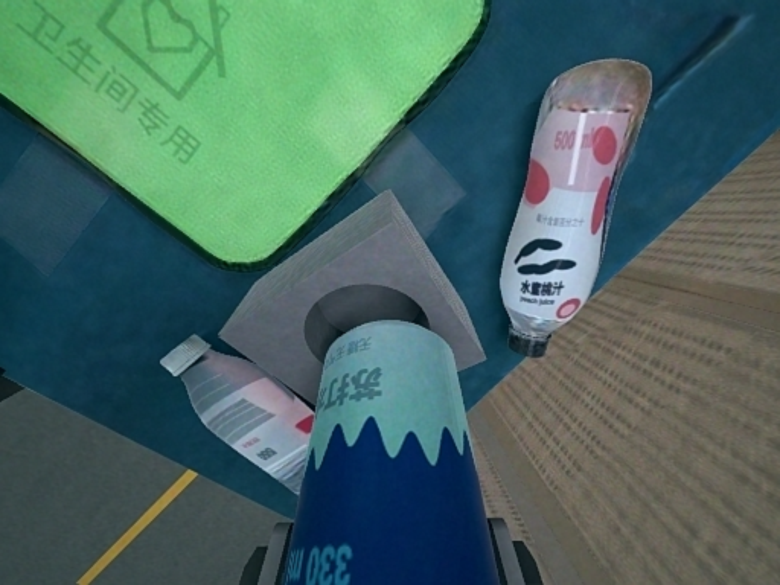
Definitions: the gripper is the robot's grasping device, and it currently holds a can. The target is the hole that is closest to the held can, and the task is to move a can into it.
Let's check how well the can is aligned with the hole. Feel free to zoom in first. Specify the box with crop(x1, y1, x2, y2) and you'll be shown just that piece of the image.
crop(160, 125, 620, 585)
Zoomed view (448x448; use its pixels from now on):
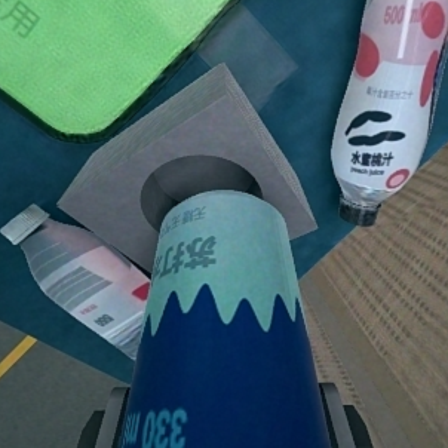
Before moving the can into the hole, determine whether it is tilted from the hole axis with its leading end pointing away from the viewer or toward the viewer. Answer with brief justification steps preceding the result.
If it were straight, the can would be seen about 46° from end-on
It's seen about 55° from end-on
Its tail end leans 55 - 46 = 9° away from the viewer, so its leading end points toward the viewer
Answer: toward
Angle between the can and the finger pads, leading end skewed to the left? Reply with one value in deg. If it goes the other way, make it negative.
0
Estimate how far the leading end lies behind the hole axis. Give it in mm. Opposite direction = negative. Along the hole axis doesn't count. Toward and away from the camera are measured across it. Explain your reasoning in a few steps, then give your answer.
Leading end at [223, 220], hole at [202, 206]
Gap along the axis ≈ 6.1 mm
Pushed straight in, it lands at [223, 213]
Its miss has a component of 6.4 px away from the viewer
Scale that way ≈ 1.28 px/mm
Offset = 6.4 / 1.28 = 5.0 mm
Answer: 5.0
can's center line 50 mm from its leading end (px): [224, 320]
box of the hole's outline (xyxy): [140, 155, 263, 246]
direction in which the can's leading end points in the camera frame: [-0.01, -0.68, 0.73]
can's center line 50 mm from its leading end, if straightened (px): [226, 312]
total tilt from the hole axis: 9°
